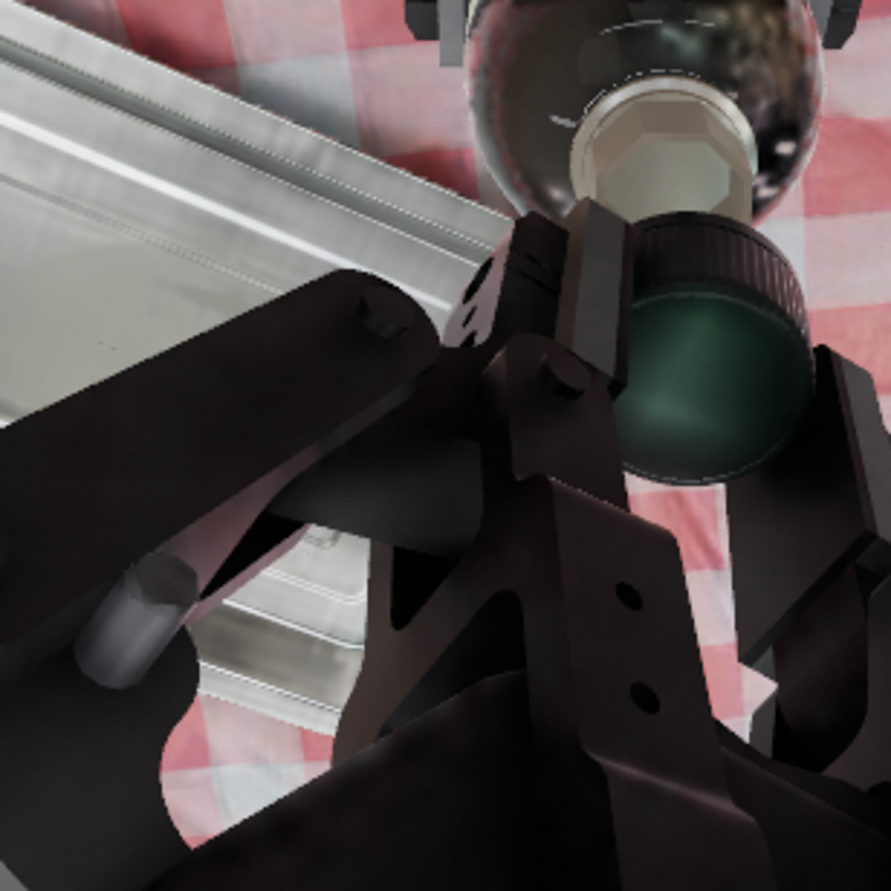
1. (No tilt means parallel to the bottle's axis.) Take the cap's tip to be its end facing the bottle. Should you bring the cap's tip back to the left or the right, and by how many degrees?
The left, 5°

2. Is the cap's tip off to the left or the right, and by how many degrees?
The right, 5°

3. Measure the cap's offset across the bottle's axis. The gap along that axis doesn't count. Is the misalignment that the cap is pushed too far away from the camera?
Yes

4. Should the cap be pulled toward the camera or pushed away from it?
pulled

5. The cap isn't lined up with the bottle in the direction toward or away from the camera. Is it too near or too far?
Too far

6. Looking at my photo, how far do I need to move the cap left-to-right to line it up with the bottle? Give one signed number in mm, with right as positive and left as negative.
+1.4 mm

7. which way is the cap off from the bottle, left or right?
left

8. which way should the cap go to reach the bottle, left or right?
right
